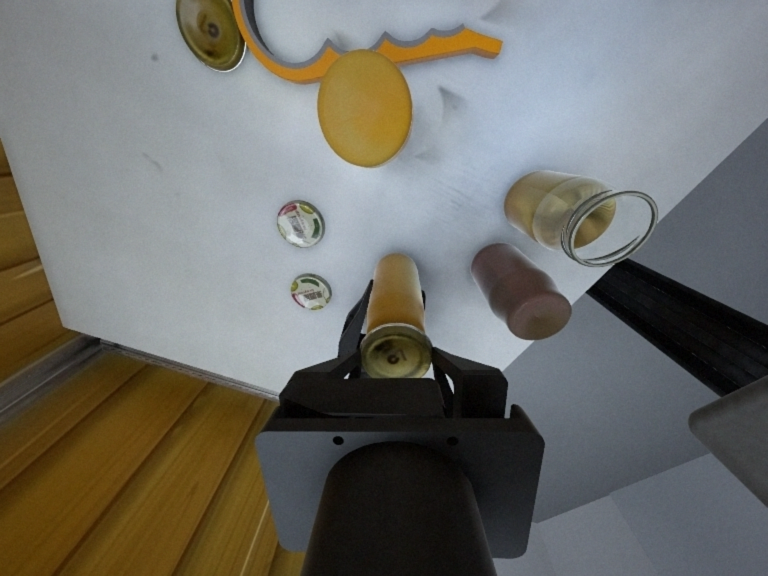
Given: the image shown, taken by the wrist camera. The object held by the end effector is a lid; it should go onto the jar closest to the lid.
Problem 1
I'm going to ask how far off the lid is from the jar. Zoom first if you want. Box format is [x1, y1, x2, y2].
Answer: [350, 280, 460, 390]
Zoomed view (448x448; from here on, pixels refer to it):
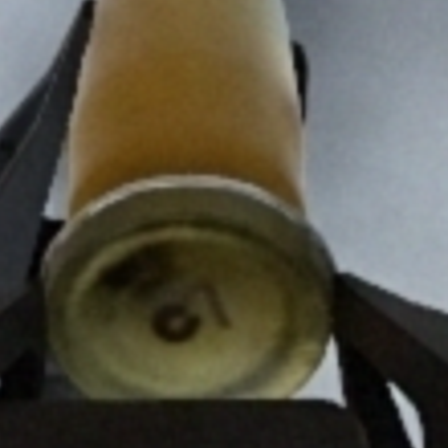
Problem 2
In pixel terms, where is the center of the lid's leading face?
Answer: x=188, y=294
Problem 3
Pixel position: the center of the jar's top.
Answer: x=186, y=249
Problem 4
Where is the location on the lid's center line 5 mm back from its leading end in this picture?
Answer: x=188, y=312
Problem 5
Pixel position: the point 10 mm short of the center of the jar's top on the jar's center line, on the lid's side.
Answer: x=185, y=283
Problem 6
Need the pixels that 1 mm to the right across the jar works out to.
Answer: 4.7
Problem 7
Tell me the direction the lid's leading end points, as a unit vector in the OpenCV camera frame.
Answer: [0.03, -0.44, 0.90]
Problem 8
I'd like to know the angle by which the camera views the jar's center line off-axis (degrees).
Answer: 43°
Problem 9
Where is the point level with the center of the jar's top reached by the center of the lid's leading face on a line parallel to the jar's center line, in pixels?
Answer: x=188, y=241
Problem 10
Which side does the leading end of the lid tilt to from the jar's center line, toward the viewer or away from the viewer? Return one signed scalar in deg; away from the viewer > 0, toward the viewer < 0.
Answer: 4
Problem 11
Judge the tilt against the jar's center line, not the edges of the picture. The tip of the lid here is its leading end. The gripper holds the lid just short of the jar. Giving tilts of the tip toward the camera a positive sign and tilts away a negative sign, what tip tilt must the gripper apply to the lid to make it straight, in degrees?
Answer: +4°
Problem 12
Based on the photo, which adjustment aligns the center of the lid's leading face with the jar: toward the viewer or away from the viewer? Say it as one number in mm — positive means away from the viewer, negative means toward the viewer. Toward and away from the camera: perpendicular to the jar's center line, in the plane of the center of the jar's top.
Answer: 2.3
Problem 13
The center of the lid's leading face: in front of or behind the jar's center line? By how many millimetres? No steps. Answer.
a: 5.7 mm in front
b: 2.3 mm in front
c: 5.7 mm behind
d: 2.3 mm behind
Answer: b
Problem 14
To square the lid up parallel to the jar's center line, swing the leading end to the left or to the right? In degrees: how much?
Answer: right, 1°
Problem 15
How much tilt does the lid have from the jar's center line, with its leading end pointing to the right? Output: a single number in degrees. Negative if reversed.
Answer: -1
